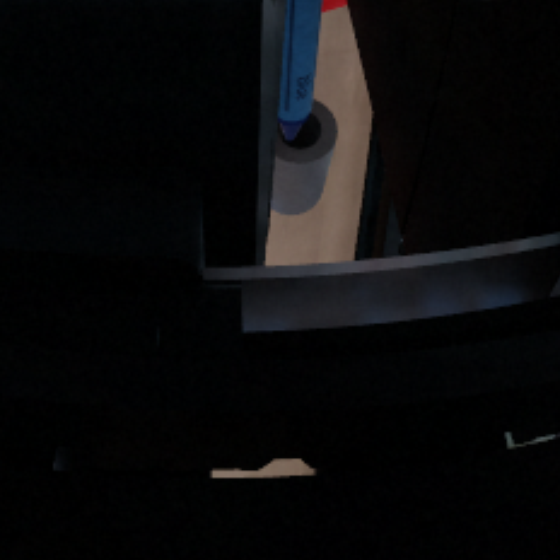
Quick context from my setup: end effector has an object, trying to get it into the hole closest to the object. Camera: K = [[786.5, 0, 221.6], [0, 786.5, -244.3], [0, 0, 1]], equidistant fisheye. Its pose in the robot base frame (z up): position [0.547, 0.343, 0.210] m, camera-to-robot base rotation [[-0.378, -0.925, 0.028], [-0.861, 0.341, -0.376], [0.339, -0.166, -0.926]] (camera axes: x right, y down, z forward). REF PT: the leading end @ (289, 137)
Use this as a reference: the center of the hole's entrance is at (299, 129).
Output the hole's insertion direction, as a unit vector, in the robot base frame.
[-0.70, 0.00, -0.71]

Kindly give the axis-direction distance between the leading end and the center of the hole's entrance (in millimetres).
1.8

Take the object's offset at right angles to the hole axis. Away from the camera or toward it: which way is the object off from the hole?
toward

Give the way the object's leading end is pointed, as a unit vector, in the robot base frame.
[-0.77, 0.05, -0.64]

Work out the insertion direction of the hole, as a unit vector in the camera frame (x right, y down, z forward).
[0.03, 0.77, 0.64]

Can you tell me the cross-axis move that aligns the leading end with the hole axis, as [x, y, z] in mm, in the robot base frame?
[0.7, -3.3, -0.7]

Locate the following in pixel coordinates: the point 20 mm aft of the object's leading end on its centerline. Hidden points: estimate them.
(293, 89)

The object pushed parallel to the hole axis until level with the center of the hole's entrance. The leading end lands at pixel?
(289, 140)

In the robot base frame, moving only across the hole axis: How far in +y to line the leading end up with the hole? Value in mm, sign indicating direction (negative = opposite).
-3.3

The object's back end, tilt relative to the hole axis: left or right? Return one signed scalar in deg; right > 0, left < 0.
-1

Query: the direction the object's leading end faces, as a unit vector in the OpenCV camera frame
[0.03, 0.83, 0.55]

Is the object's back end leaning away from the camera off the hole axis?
Yes

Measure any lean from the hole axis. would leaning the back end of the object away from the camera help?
no

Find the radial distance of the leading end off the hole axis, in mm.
3.5

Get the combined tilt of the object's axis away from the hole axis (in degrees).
6
